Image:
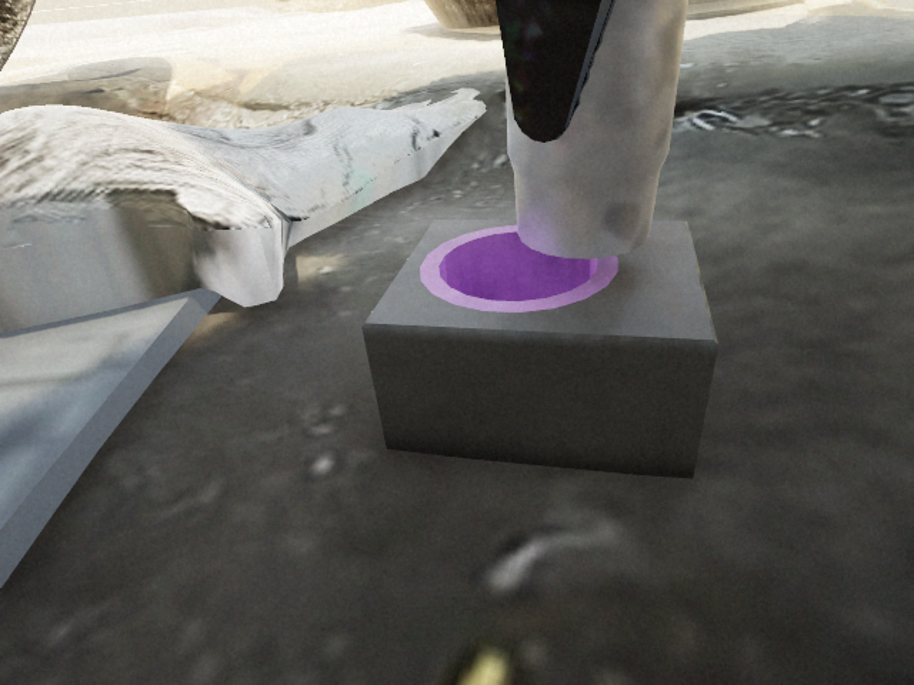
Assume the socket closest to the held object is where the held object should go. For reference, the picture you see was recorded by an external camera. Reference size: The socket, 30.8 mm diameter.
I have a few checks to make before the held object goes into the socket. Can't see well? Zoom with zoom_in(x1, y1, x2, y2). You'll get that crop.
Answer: zoom_in(364, 70, 914, 620)
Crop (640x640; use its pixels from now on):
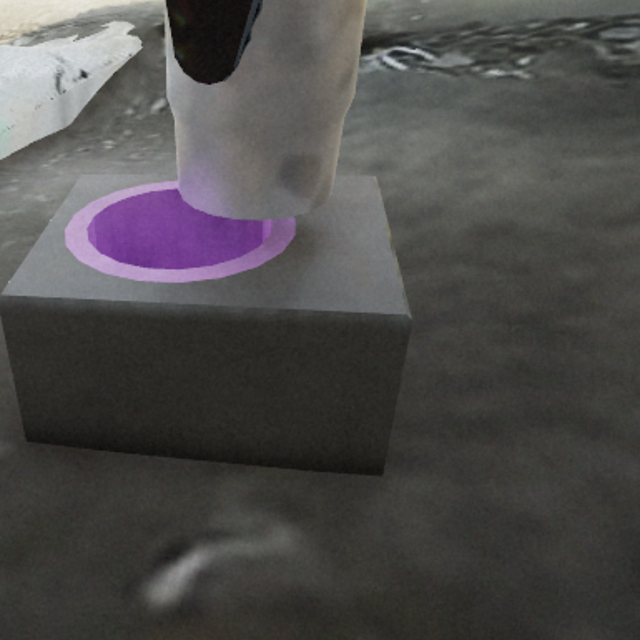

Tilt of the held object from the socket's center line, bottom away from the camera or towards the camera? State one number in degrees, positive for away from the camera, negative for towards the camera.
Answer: 1

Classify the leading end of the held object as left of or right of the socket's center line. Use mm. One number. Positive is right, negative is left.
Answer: 12.4

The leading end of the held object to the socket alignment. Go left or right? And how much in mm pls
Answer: left, 12.4 mm

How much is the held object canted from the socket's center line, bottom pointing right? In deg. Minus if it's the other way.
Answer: -1

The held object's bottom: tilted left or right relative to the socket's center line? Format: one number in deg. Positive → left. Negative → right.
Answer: 1
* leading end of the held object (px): [253, 187]
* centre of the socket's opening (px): [177, 224]
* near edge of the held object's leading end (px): [257, 220]
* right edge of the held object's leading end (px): [332, 185]
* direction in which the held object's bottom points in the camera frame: [0.07, 0.83, 0.56]
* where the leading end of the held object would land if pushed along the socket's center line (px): [252, 225]
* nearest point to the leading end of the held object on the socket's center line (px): [176, 186]
